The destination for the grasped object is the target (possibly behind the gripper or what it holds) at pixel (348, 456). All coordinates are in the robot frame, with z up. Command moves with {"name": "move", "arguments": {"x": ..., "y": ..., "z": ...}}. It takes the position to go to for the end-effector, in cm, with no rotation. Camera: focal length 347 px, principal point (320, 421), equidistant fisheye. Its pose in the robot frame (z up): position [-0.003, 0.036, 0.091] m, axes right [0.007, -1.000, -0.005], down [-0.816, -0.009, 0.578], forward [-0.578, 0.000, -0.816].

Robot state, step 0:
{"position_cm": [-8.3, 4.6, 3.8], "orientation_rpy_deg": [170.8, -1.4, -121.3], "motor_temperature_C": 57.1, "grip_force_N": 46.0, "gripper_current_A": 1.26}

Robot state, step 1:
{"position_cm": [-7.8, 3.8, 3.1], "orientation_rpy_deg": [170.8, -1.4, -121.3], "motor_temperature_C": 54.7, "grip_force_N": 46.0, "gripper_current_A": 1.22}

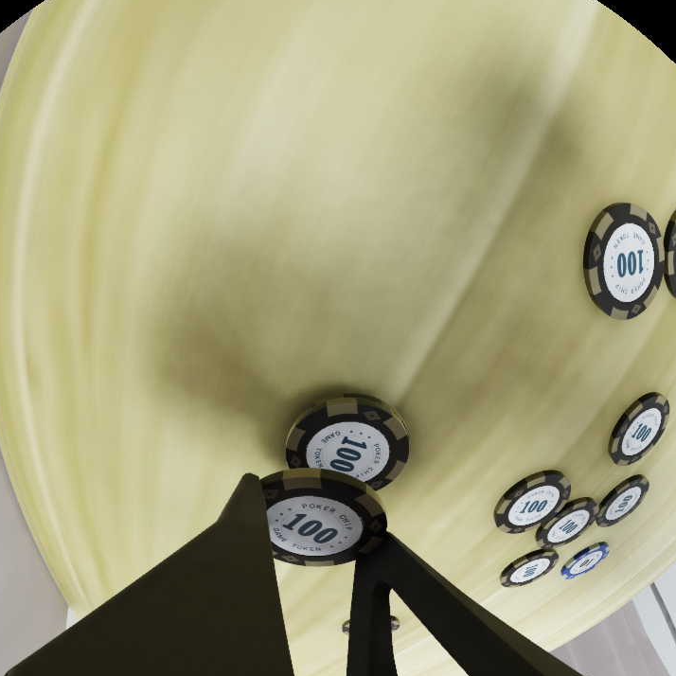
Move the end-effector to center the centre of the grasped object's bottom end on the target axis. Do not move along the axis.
{"name": "move", "arguments": {"x": -7.6, "y": 2.7, "z": 3.1}}
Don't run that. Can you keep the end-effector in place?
{"name": "move", "arguments": {"x": -7.8, "y": 3.8, "z": 3.1}}
